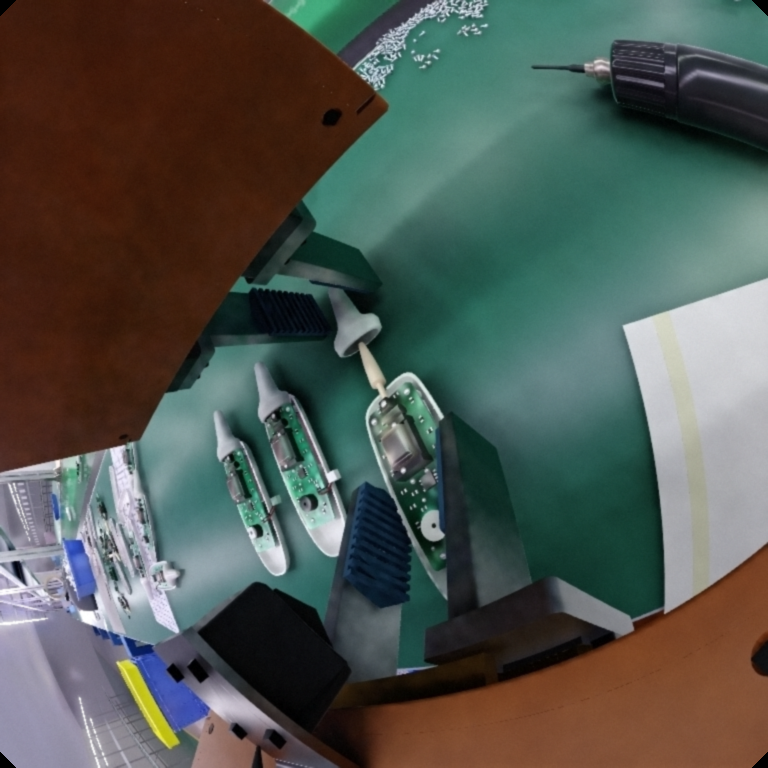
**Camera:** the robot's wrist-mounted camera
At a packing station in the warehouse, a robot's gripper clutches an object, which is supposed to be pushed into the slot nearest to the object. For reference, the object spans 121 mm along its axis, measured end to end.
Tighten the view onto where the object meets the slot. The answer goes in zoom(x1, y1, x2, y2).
zoom(310, 310, 410, 410)
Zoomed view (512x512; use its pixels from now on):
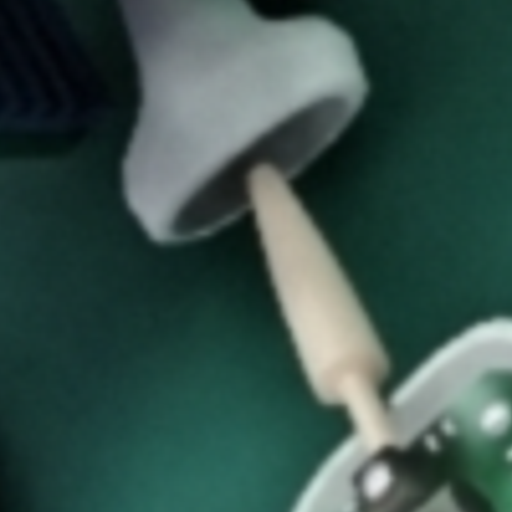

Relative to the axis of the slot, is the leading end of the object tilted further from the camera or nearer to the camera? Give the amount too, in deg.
Further, 18°

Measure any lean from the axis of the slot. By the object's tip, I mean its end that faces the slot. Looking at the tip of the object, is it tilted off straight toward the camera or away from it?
Away
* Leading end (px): (261, 175)
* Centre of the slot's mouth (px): (258, 166)
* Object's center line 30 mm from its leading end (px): (375, 428)
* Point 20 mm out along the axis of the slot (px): (351, 354)
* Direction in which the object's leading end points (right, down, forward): [-0.34, -0.74, 0.58]
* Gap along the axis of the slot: 1 mm
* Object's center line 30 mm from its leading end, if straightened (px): (404, 466)
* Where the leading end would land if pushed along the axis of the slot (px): (255, 163)
